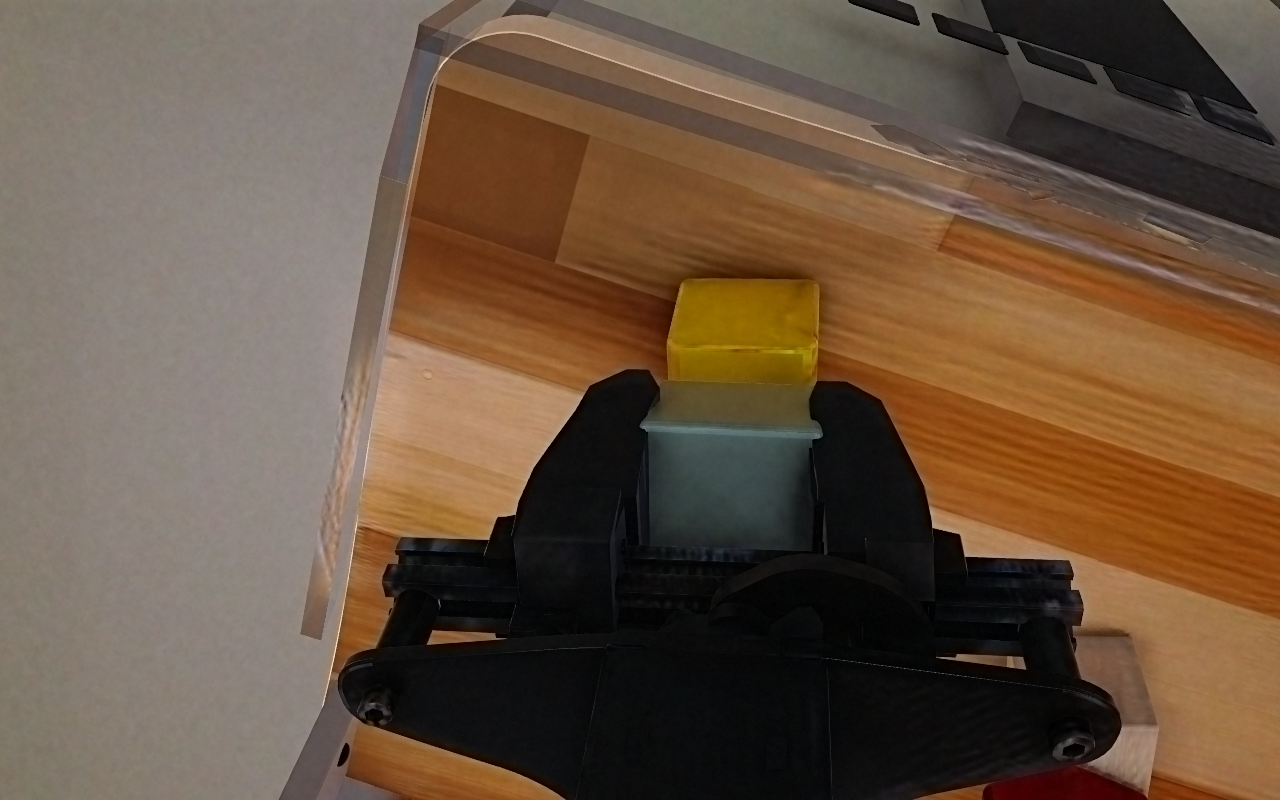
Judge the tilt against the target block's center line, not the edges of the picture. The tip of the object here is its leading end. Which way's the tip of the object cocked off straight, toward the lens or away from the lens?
Away

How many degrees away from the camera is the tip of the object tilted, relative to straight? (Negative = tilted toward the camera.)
18.2°
